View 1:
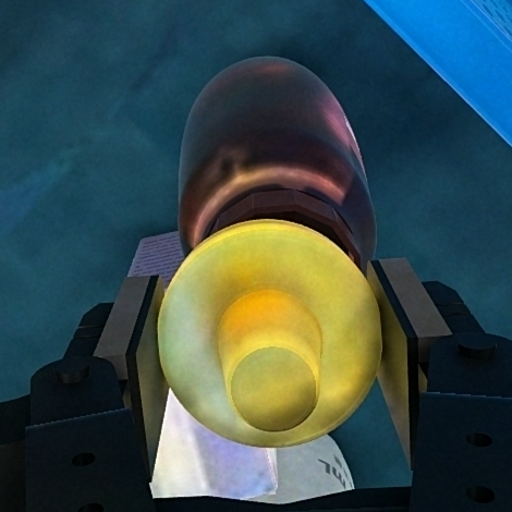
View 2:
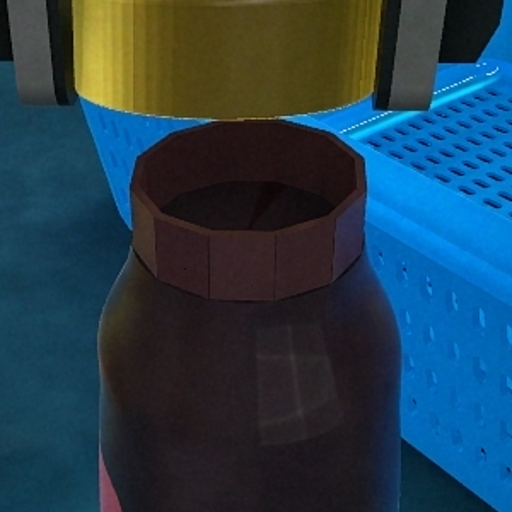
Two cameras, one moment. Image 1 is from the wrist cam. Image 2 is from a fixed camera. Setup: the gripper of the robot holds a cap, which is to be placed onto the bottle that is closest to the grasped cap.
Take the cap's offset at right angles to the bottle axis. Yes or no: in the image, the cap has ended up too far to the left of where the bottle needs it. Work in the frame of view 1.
Yes
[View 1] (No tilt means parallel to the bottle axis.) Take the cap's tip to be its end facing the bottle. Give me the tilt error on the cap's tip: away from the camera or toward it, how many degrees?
Away from the camera, 14°
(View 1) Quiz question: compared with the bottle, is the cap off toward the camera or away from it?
Away from it
